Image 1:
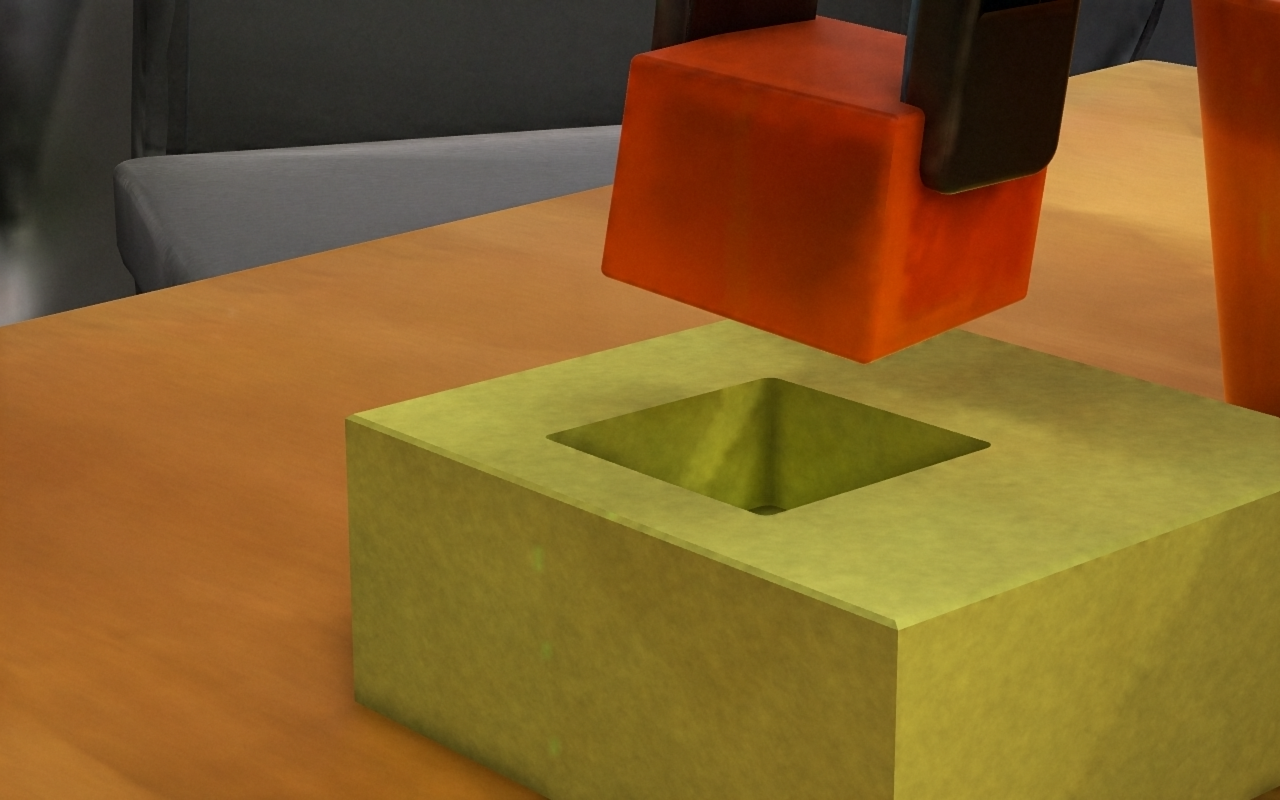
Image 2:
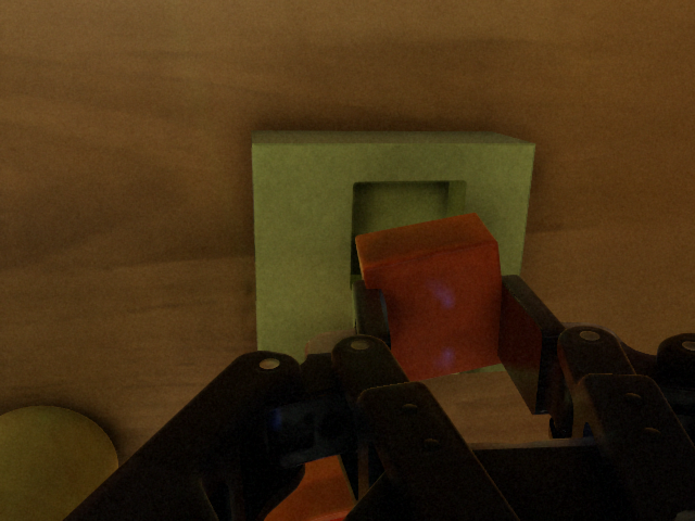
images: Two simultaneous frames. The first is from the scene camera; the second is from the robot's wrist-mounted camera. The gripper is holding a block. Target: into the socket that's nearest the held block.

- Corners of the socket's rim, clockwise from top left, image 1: [541, 436], [769, 374], [996, 445], [765, 518]
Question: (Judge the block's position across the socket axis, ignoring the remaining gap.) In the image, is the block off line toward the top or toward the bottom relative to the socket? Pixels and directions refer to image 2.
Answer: Toward the bottom
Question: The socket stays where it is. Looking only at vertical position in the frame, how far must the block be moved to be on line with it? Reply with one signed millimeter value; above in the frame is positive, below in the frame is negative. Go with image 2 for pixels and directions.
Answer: +8.6 mm
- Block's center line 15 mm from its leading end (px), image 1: [831, 167]
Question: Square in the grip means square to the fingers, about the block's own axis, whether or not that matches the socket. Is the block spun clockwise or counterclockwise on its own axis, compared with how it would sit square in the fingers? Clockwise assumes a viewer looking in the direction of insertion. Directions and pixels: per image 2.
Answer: Counterclockwise
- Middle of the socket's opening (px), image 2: [407, 237]
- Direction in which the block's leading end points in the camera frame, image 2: [-0.04, -0.35, 0.94]
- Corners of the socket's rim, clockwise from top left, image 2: [352, 181], [466, 180], [457, 287], [349, 292]
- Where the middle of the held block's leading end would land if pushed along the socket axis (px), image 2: [409, 261]
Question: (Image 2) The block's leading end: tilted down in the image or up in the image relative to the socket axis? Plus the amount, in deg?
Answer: Up, 2 degrees
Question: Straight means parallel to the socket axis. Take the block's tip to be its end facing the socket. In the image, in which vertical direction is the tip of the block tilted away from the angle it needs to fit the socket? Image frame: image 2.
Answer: Up
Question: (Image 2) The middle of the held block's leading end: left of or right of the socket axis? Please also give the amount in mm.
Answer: Right, 0.9 mm
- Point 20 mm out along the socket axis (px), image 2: [424, 255]
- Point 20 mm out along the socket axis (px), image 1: [769, 276]
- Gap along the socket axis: 16.7 mm
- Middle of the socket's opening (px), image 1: [767, 440]
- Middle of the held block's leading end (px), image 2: [423, 278]
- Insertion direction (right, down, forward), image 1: [0.00, 0.95, 0.30]
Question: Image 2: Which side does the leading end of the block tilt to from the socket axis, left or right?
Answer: Right
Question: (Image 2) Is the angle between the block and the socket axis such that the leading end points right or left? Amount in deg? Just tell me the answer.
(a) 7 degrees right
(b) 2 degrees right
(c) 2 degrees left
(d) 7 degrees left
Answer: a
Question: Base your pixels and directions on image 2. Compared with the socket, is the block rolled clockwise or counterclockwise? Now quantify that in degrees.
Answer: Counterclockwise, 12 degrees
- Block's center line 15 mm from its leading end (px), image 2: [431, 297]
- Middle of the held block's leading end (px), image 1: [815, 289]
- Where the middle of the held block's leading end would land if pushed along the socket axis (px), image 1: [813, 423]
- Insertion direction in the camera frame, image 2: [-0.16, -0.31, 0.94]
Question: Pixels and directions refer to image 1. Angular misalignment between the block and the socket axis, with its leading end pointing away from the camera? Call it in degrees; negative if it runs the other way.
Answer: 3
